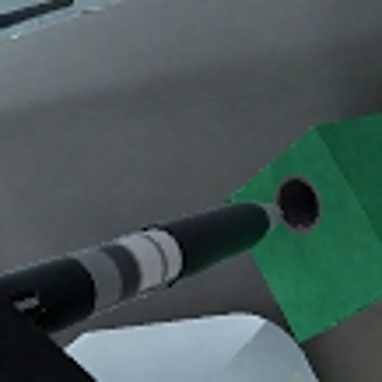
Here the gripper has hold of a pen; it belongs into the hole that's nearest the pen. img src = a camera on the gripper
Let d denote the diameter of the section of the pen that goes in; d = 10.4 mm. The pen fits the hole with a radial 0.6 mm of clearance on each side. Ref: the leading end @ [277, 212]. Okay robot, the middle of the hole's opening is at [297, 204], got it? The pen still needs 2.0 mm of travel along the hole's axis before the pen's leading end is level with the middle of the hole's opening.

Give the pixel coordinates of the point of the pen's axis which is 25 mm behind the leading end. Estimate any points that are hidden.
[228, 230]
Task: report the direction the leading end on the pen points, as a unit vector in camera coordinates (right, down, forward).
[0.59, -0.18, 0.79]
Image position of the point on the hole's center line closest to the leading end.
[292, 206]
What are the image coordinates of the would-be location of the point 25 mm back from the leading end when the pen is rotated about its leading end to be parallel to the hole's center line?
[200, 236]
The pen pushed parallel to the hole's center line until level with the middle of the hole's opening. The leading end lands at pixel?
[283, 210]
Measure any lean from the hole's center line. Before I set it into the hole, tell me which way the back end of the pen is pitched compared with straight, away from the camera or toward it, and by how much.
Toward the camera by 17°
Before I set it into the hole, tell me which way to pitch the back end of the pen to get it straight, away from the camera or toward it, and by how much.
Away from the camera by 17°
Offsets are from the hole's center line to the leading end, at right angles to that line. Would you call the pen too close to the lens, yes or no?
No
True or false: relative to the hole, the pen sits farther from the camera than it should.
True
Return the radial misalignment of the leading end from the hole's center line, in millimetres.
5
